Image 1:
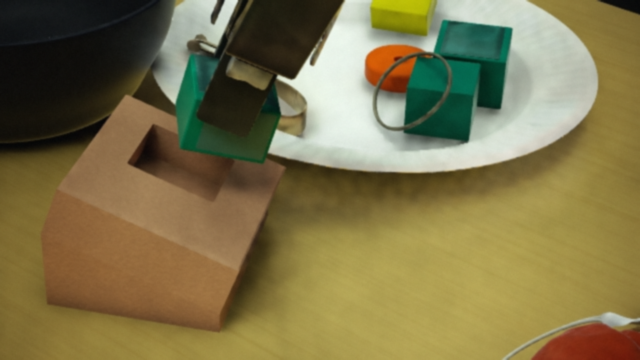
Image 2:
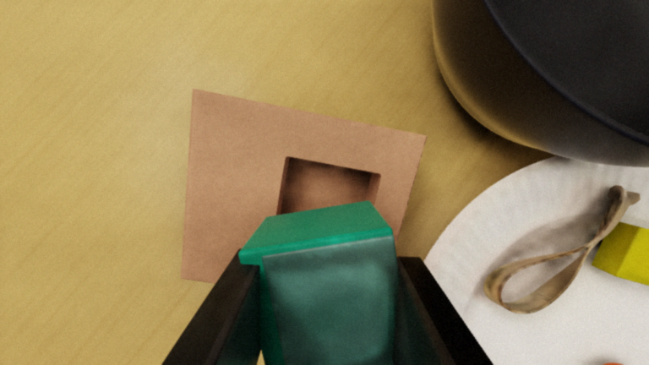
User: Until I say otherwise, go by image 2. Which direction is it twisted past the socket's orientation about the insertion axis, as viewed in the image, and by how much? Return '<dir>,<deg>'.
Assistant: counterclockwise,20

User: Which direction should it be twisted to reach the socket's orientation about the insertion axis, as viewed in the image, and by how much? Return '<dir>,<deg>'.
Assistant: clockwise,20

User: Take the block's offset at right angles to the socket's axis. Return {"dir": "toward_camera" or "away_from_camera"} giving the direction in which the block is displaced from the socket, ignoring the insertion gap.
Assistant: {"dir": "away_from_camera"}

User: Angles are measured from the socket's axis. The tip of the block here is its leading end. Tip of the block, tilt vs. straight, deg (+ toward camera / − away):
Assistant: -4°

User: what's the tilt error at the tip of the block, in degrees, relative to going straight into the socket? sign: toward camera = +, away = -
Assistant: -4°
